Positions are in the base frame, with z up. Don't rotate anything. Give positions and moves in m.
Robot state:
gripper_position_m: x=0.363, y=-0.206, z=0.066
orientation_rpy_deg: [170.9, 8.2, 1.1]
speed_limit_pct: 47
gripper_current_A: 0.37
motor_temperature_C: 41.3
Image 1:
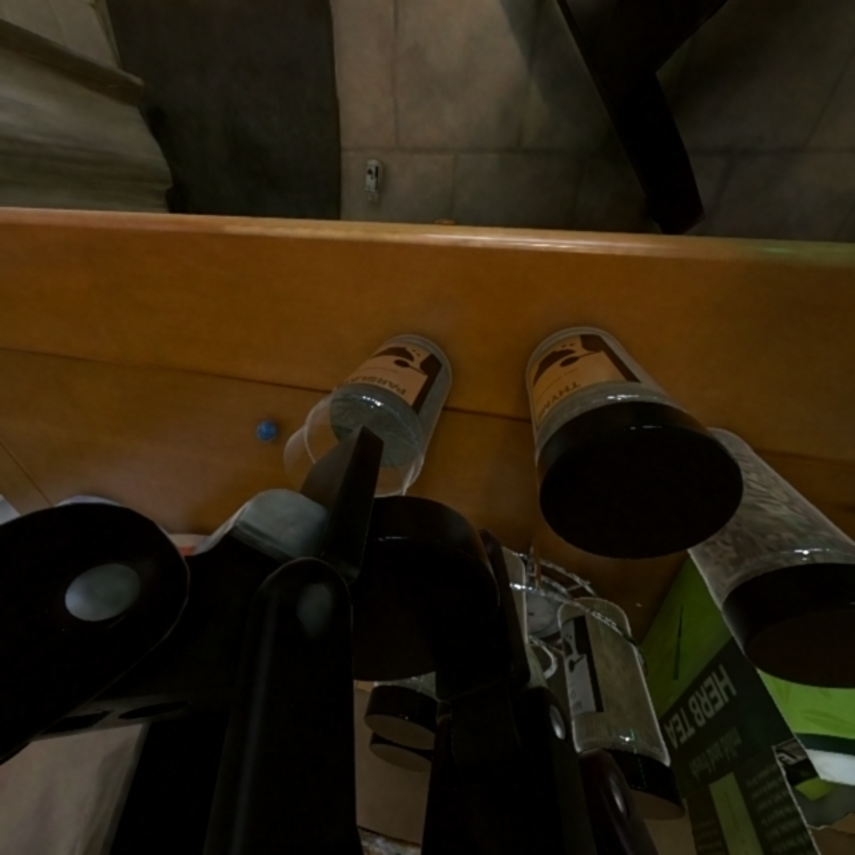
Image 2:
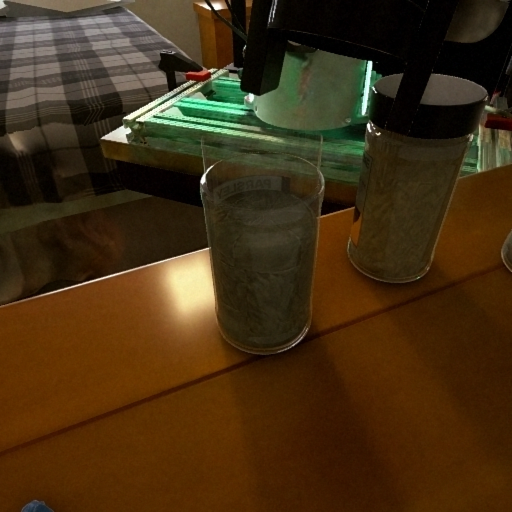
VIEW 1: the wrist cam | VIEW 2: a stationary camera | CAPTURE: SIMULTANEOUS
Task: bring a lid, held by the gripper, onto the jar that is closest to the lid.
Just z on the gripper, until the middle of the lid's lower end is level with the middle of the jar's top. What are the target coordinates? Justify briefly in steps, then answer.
Now at x=0.363, y=-0.206, z=0.066
Move by x=0.000, y=0.000, z=-0.039
x: 0.363 + 0.000 = 0.363
y: -0.206 + 0.000 = -0.206
z: 0.066 - 0.039 = 0.027
Answer: x=0.363, y=-0.206, z=0.027
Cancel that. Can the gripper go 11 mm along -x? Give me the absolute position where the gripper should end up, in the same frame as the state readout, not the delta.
x=0.352, y=-0.206, z=0.066
